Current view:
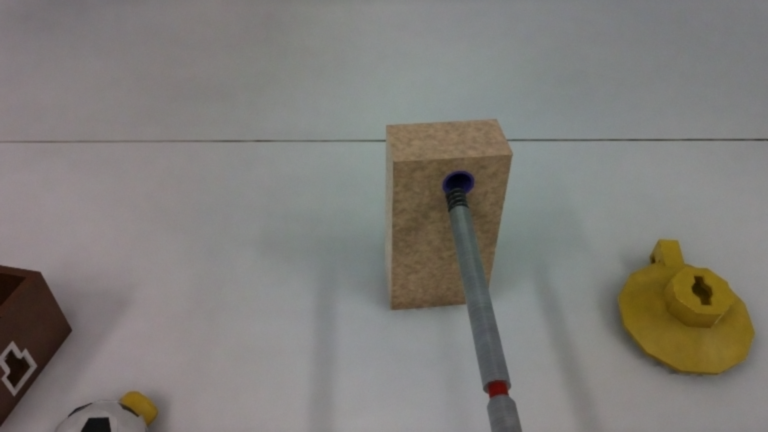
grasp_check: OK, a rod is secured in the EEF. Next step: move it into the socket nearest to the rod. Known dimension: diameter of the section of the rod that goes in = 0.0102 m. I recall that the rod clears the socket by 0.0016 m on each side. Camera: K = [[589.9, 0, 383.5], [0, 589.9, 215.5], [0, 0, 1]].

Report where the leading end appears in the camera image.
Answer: [454, 191]
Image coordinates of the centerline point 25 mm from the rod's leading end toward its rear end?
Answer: [462, 225]
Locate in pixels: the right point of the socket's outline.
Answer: [471, 179]
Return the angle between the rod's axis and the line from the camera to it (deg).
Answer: 40
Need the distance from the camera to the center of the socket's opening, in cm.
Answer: 30.2 cm
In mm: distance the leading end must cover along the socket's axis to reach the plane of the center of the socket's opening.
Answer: 4.7 mm
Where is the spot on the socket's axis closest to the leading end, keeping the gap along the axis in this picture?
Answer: [460, 189]
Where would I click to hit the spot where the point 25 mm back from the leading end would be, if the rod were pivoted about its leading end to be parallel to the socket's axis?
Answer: [465, 224]
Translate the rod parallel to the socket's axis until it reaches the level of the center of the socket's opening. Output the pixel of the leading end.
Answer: [452, 185]
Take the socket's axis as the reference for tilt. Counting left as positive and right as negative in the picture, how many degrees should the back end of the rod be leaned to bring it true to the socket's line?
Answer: -3°
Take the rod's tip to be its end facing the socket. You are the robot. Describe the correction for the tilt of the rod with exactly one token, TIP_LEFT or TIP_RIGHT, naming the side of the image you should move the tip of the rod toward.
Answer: TIP_LEFT
